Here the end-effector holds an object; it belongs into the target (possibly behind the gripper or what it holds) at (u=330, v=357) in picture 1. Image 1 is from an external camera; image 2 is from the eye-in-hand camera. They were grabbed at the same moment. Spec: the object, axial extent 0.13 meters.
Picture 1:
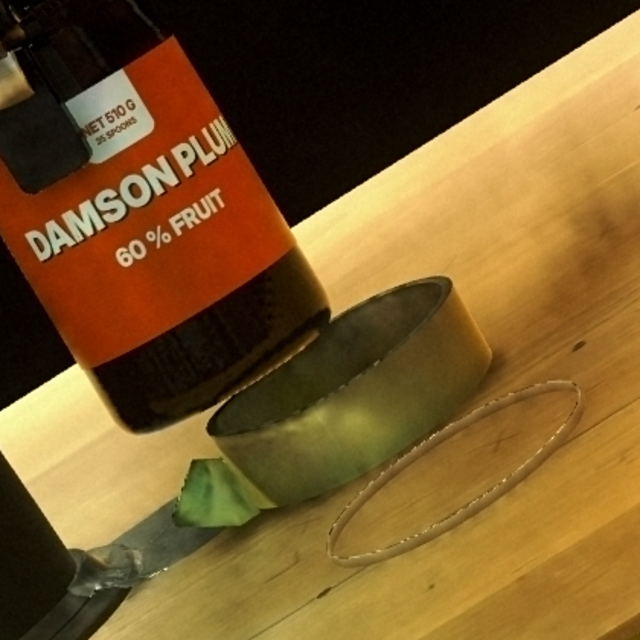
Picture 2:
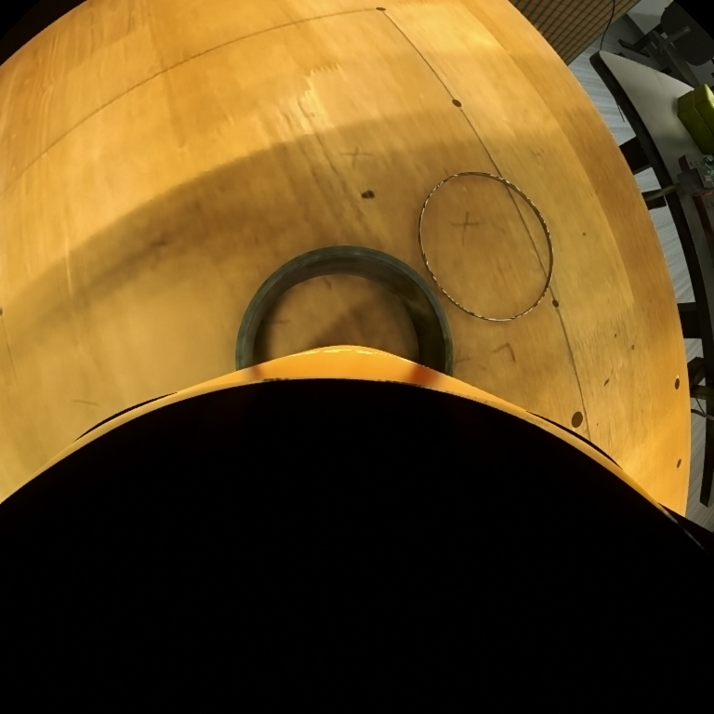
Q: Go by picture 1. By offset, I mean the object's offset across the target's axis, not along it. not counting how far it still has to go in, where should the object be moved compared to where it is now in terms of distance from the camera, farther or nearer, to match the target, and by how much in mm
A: nearer, 17.2 mm

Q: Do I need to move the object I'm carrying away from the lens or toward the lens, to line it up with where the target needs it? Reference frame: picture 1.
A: I need to move it toward the lens.

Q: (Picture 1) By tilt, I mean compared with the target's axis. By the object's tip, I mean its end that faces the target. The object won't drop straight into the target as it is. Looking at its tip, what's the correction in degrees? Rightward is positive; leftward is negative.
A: +3°

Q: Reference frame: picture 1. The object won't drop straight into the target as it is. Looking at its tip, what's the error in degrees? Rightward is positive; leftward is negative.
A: -3°

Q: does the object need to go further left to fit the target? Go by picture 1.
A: no

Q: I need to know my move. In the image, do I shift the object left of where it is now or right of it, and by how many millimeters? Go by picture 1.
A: Right of it, 26.5 mm

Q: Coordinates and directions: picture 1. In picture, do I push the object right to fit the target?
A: Yes

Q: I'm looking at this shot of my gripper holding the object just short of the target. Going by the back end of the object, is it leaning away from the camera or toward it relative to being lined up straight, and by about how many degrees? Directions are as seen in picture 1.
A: Away from the camera, 5°

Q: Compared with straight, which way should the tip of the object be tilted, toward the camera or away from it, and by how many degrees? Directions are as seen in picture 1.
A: Away from the camera, 5°
